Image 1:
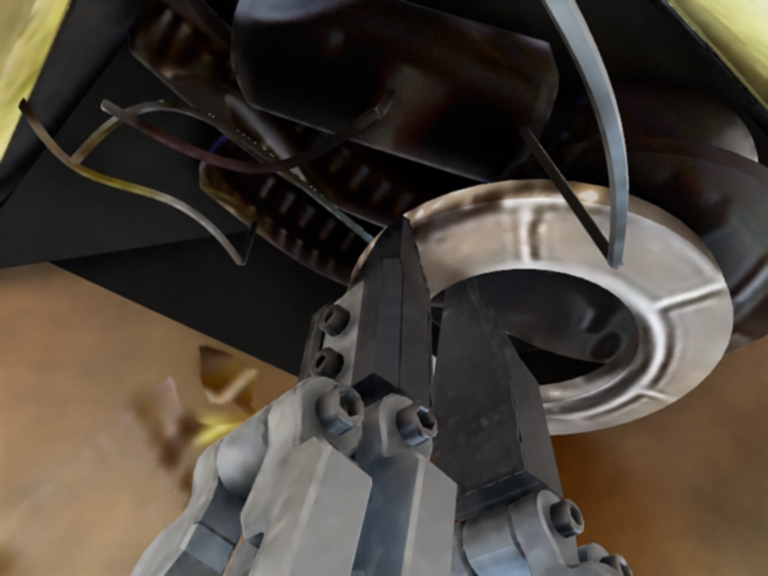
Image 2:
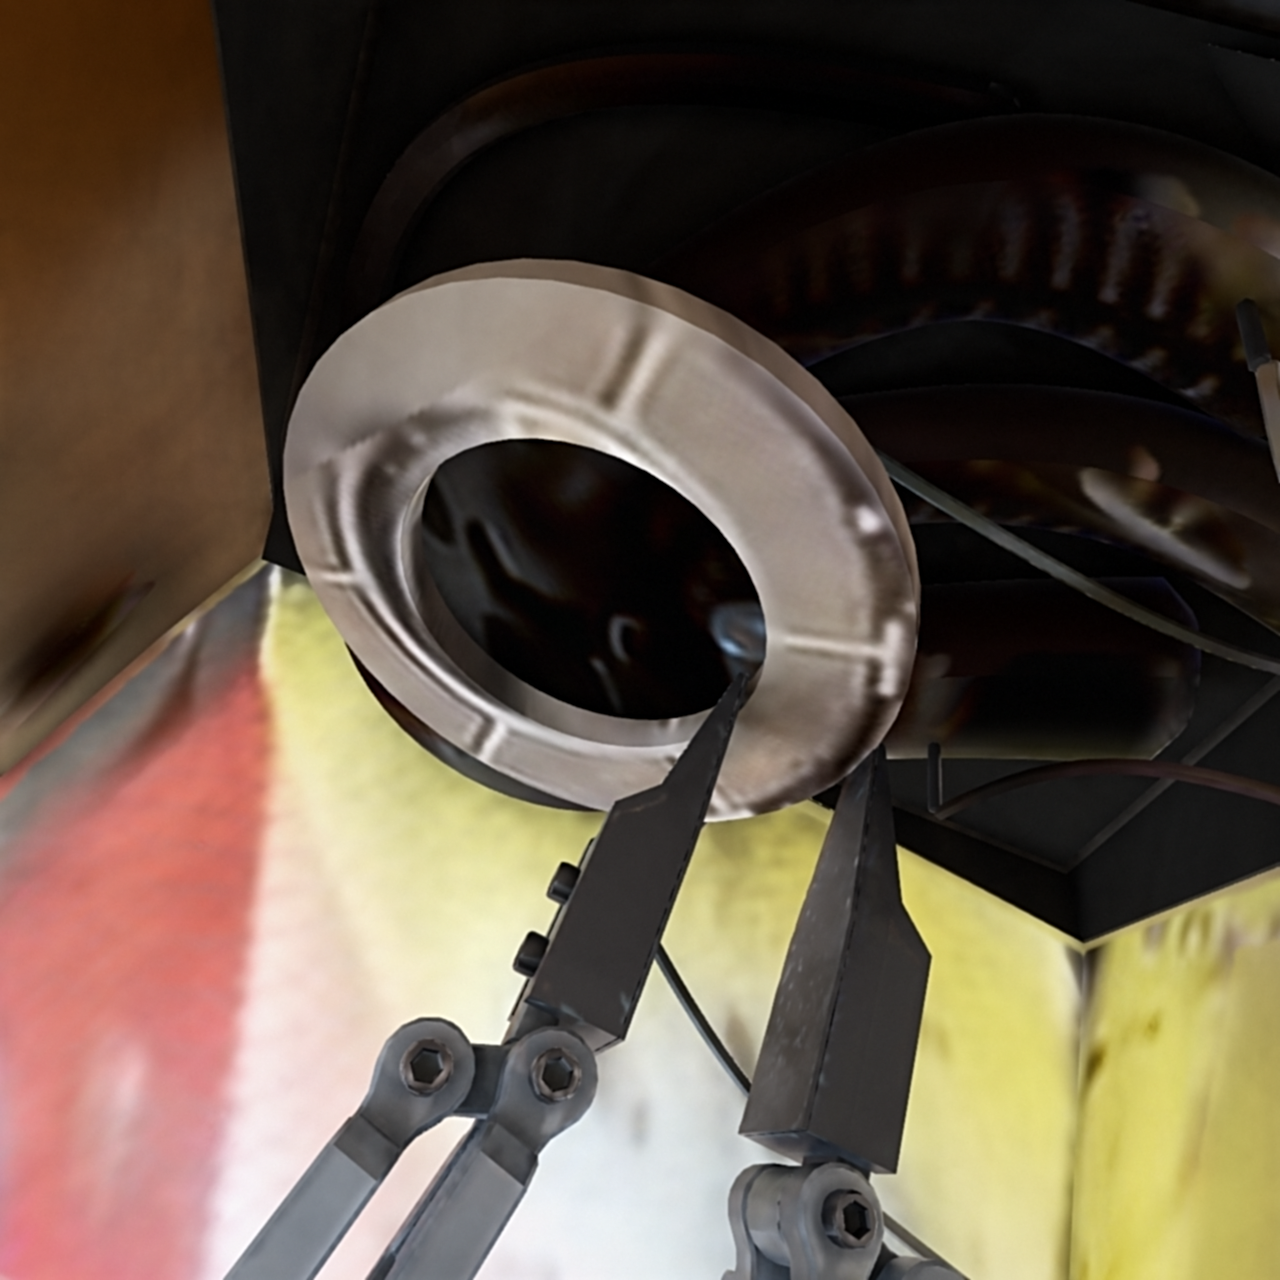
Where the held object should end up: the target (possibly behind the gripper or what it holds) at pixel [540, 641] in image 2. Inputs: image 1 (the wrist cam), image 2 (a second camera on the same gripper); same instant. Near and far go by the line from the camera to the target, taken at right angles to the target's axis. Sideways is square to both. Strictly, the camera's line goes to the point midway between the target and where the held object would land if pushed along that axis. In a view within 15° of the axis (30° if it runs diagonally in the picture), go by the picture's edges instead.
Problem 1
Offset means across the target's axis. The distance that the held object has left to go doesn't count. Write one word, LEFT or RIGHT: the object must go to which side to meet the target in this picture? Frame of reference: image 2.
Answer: LEFT
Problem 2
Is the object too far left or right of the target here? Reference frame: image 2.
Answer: right
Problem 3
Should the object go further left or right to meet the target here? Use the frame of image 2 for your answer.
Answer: left
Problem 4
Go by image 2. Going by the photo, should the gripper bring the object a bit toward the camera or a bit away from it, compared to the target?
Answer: A bit away from the camera, 25.1 mm.
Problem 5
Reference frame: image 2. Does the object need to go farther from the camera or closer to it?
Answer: Farther from the camera, by 25.1 mm.
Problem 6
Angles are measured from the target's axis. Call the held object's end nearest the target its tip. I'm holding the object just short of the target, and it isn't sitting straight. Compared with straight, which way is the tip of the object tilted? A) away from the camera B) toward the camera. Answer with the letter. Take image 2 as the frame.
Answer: B
